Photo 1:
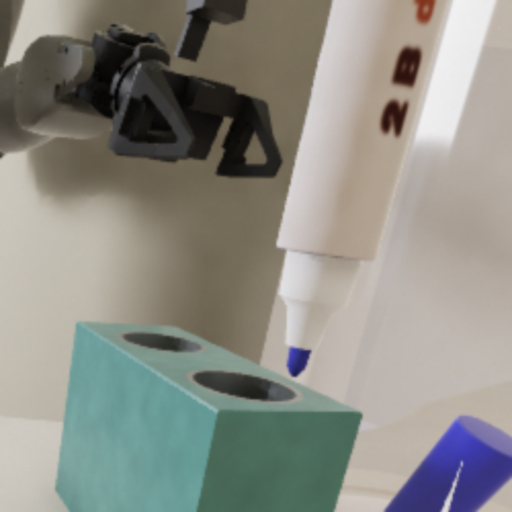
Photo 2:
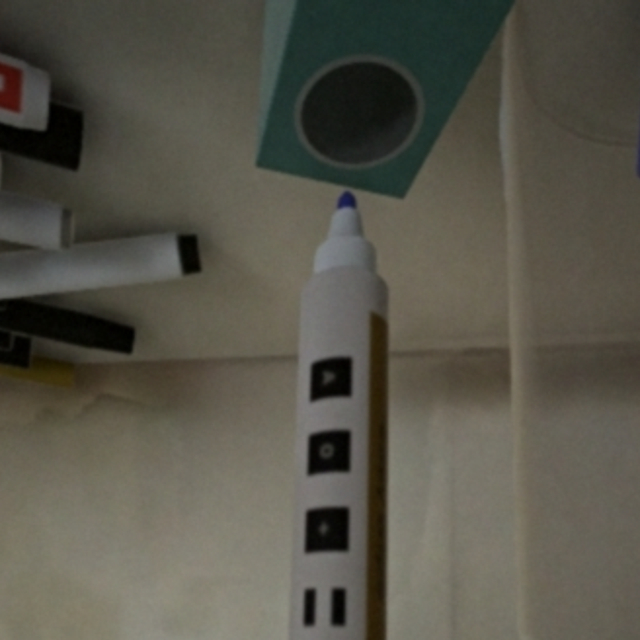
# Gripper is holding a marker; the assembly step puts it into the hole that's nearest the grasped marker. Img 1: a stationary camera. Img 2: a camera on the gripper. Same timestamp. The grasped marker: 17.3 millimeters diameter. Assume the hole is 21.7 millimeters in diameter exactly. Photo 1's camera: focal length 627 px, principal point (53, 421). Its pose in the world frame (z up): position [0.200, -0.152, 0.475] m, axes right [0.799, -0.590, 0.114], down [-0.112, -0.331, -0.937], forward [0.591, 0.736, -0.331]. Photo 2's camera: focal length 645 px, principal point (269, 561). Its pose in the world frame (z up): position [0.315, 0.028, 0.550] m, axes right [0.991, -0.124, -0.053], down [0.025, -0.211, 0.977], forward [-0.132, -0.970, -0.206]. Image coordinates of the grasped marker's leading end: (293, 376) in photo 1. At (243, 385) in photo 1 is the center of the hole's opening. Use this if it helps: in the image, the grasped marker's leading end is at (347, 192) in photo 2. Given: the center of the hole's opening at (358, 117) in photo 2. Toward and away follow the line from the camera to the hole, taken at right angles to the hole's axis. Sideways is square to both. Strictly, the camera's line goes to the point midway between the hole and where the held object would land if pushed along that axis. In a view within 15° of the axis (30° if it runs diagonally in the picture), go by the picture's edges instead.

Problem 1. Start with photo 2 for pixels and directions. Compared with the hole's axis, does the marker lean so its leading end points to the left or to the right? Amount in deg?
0 degrees
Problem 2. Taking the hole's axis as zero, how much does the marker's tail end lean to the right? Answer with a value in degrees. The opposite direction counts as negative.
0
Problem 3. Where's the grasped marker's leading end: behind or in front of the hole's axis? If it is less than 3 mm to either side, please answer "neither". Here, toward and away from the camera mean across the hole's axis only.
Behind
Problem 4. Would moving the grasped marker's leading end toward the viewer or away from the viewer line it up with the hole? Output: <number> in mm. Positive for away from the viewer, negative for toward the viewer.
-12.1
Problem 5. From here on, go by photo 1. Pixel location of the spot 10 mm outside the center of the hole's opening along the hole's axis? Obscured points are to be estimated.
(253, 339)
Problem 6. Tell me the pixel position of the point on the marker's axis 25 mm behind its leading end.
(327, 244)
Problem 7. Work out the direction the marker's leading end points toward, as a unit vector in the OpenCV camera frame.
[-0.12, 0.94, 0.33]
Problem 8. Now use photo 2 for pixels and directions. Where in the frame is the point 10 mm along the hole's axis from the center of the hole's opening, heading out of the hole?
(357, 162)
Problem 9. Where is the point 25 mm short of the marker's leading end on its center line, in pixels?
(344, 301)
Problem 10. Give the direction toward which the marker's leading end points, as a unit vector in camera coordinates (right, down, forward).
[0.04, -0.98, 0.21]
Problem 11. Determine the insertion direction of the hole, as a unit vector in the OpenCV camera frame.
[0.05, -0.98, 0.21]
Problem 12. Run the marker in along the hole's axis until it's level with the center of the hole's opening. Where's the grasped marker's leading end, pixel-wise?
(347, 169)
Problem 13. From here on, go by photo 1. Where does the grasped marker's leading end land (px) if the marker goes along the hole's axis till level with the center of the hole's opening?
(286, 403)
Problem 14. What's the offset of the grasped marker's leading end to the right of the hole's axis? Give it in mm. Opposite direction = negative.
9.1
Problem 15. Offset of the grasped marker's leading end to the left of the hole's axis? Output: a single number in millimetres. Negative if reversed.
-9.1
